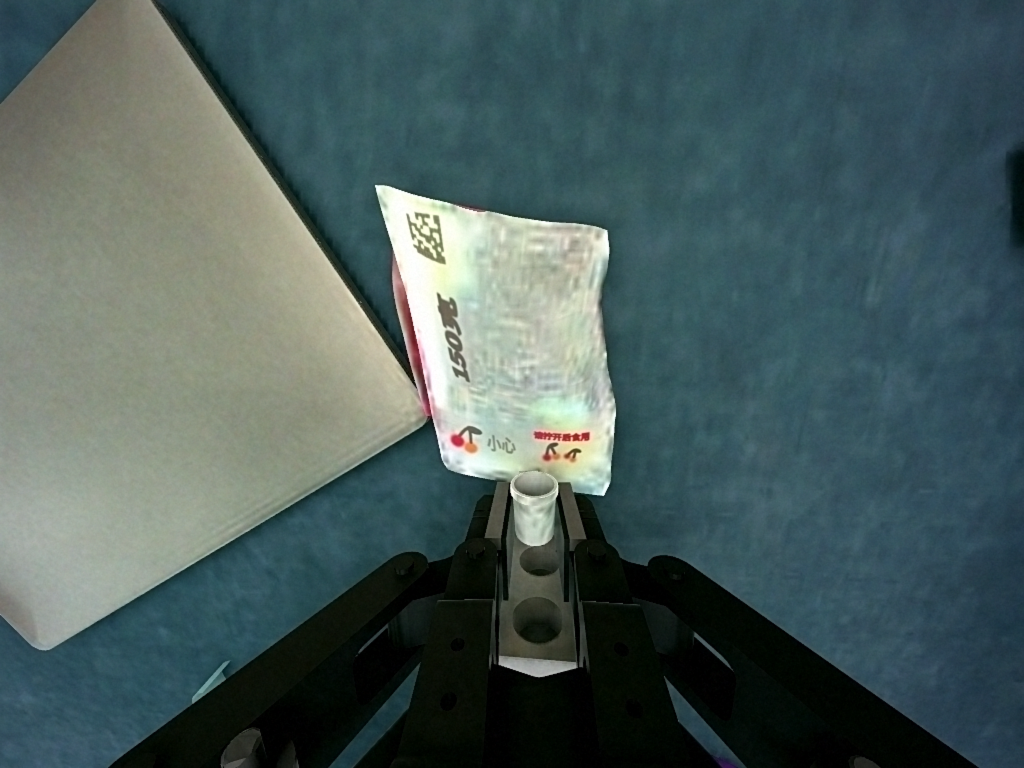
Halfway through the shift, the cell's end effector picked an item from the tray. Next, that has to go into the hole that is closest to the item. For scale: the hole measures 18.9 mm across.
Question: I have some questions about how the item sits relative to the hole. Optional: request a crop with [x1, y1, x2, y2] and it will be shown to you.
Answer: [460, 420, 760, 720]
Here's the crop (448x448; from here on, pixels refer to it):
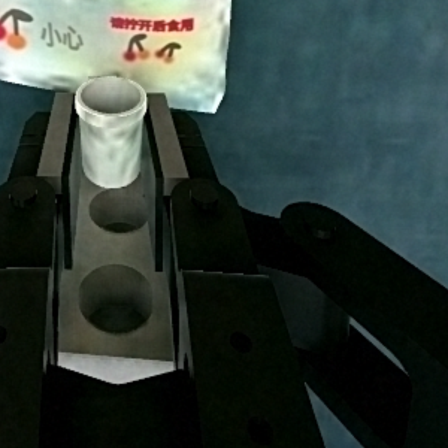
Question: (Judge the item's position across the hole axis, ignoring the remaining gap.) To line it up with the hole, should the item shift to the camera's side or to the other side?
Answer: the camera's side
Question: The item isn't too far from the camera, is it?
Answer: Yes, it is.
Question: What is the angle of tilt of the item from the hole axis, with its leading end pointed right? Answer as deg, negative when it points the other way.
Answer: -1
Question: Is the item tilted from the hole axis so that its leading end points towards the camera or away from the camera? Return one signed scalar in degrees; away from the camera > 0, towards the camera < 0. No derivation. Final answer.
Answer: 5
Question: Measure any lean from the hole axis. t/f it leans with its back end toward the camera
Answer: true
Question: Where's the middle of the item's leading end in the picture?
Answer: (111, 169)
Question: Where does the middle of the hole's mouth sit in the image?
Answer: (115, 296)
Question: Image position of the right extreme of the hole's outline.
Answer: (154, 296)
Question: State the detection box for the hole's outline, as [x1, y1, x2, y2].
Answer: [77, 264, 154, 333]
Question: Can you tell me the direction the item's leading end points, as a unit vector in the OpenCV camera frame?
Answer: [0.03, 0.96, 0.28]
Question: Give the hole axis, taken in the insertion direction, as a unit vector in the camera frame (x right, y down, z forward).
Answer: [0.04, 0.98, 0.20]
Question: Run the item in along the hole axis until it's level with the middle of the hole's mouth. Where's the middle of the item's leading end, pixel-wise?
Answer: (114, 265)
